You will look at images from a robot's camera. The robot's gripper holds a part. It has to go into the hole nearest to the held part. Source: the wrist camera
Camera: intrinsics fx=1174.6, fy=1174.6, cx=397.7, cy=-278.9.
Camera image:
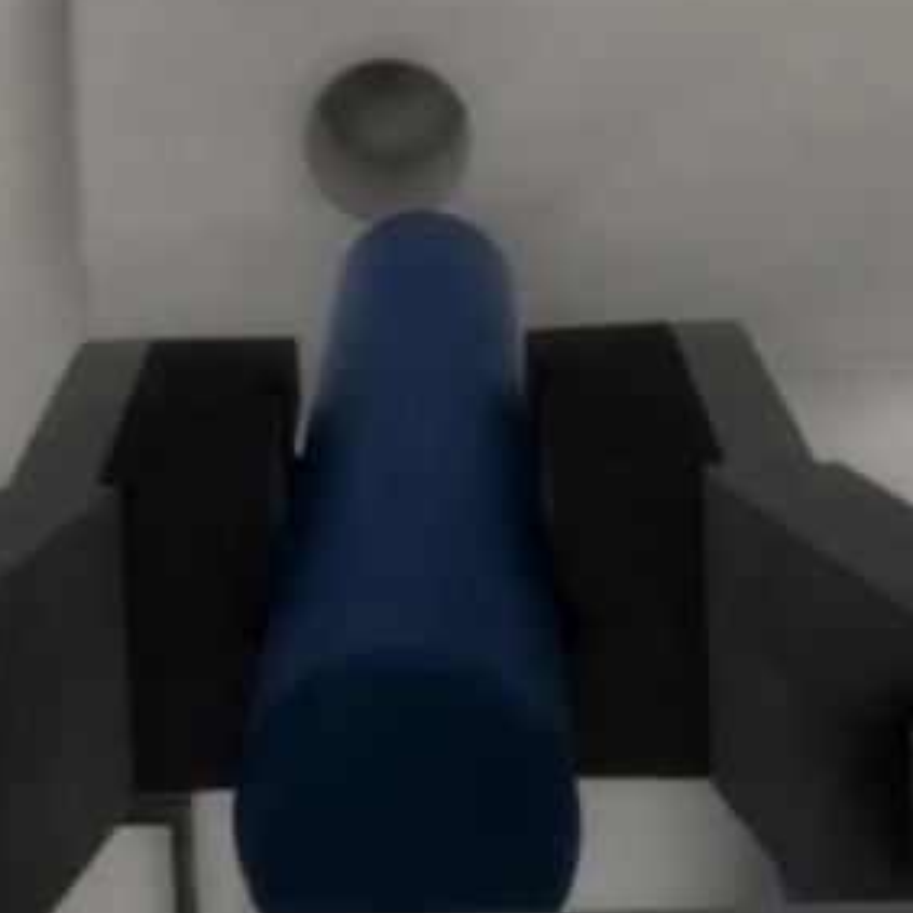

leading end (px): (425, 300)
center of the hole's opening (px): (387, 142)
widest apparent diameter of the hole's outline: 168 px
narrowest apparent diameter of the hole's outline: 162 px
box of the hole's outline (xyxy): [304, 59, 471, 224]
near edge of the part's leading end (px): (430, 208)
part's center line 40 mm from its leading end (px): (414, 654)
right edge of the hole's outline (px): (472, 148)
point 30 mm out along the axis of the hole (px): (370, 298)
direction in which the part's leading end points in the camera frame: [0.04, 0.01, 1.00]
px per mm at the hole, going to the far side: 9.8
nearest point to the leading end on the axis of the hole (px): (380, 208)
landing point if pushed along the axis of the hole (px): (426, 222)
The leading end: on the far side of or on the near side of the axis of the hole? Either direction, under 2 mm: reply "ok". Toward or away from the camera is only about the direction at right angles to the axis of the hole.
far side
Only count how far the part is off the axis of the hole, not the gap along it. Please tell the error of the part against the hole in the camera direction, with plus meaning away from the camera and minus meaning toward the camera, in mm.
+7.9 mm
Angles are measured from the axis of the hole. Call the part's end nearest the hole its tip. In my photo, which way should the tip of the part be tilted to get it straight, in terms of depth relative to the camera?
Toward the camera
